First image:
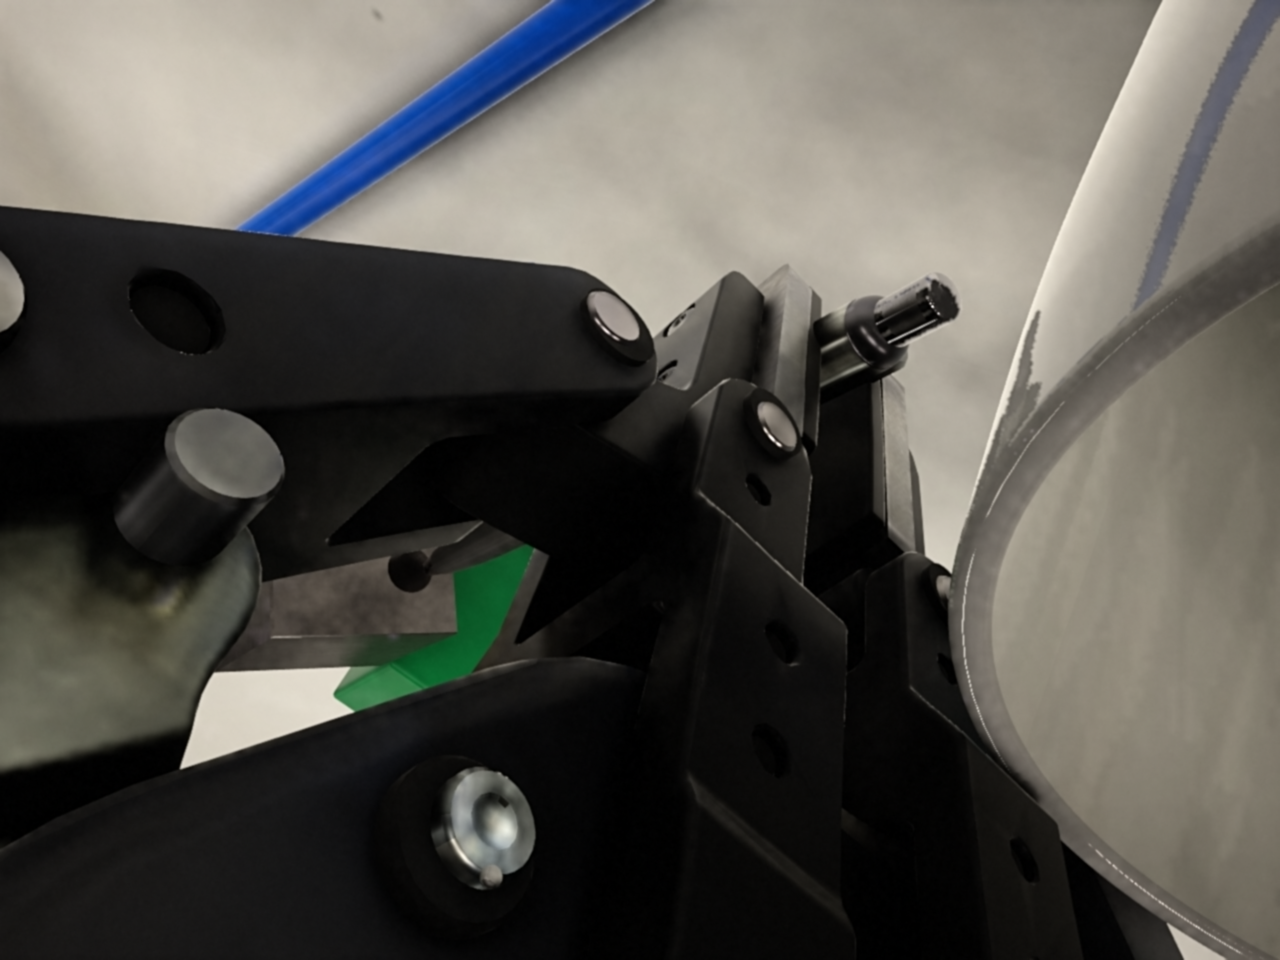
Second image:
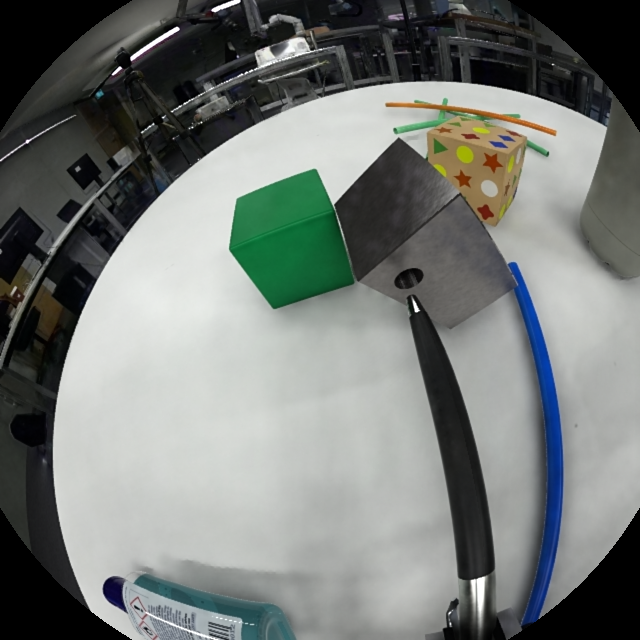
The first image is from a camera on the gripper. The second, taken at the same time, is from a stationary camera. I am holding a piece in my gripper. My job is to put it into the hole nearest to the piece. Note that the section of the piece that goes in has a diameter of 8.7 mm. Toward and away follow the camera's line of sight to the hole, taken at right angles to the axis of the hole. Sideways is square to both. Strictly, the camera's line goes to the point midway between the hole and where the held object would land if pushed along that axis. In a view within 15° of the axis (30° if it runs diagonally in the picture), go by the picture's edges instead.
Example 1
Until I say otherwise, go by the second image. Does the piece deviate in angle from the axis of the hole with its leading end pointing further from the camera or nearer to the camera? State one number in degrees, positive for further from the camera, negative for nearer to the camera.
+1
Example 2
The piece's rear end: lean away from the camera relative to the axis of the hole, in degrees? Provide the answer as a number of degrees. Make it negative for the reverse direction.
-1
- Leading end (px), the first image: (429, 568)
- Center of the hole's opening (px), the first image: (410, 569)
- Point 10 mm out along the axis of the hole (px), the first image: (429, 558)
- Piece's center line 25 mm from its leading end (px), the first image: (483, 539)
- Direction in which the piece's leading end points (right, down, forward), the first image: [-0.56, 0.28, 0.78]
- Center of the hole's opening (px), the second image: (409, 279)
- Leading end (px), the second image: (410, 296)
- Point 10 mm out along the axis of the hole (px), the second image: (419, 304)
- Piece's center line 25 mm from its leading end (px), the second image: (438, 375)
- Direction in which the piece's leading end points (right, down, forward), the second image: [-0.11, -0.82, 0.56]
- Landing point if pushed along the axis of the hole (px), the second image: (403, 279)
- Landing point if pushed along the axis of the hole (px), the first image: (416, 575)
